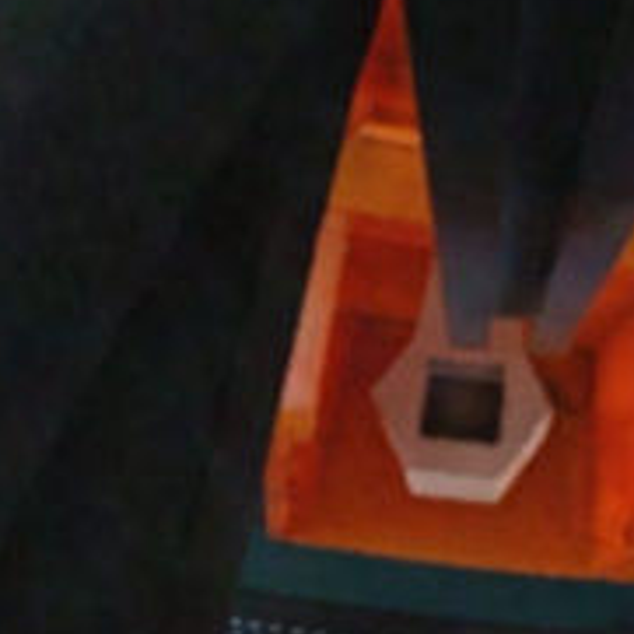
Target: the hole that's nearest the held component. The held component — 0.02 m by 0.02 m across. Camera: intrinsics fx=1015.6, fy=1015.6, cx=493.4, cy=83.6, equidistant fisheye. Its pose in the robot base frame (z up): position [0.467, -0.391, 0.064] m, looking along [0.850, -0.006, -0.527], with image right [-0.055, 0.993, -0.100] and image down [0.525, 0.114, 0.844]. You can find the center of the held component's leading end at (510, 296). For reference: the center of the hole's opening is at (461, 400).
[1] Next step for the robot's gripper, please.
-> Tilt the held component's back end 8° toward the top of the picture, pivoting on its leading end. Turn it 2° clockwise, as seen from its back end. Shift the held component 9 mm to the left and 3 mm toward the top of the picture. Then push it straight in.
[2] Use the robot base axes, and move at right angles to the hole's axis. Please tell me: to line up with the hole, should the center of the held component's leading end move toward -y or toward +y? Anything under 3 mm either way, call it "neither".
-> -y
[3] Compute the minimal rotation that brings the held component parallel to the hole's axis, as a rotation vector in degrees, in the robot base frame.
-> [0, -8, 1]
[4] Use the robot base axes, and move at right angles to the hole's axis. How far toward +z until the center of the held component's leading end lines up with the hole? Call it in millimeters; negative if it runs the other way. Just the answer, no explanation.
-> -2
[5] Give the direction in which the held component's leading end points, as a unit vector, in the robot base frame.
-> [0.99, 0.02, -0.14]
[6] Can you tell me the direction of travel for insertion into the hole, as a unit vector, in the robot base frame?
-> [1.00, 0.03, 0.00]
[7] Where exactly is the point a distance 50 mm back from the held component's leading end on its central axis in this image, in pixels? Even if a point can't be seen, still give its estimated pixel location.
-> (524, 212)
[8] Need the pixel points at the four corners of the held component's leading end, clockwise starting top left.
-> (456, 236), (571, 243), (565, 357), (447, 349)
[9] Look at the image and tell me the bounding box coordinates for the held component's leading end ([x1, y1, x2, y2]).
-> [447, 236, 571, 357]
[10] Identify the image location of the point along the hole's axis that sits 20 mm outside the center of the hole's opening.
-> (461, 379)
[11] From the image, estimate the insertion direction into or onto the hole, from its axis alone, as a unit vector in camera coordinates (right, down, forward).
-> [-0.03, 0.53, 0.85]
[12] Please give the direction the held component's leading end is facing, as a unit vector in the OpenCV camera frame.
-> [-0.02, 0.41, 0.91]
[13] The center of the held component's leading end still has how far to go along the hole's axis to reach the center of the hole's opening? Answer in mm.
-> Unclear when looking along the axis: roughly 68 to 95 mm. A side view would settle it.
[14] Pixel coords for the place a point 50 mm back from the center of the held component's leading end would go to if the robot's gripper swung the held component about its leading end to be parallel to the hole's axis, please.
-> (526, 162)
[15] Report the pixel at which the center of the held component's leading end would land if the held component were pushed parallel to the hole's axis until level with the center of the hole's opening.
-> (496, 411)
